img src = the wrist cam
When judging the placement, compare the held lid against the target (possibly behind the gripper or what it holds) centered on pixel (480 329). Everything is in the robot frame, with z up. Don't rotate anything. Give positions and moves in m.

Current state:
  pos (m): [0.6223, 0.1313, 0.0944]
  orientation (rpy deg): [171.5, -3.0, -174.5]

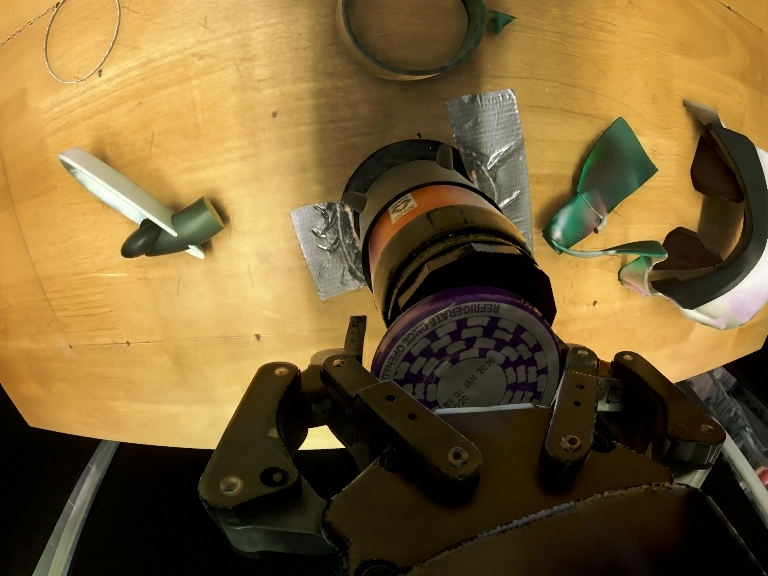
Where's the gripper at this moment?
[0.6223, 0.1313, 0.0944]

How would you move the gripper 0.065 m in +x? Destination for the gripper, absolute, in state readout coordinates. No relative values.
[0.6873, 0.1313, 0.0944]

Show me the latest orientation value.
[171.5, -3.0, -174.5]

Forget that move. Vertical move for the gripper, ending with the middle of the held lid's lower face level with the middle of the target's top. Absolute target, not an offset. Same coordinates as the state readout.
[0.6223, 0.1313, 0.0854]
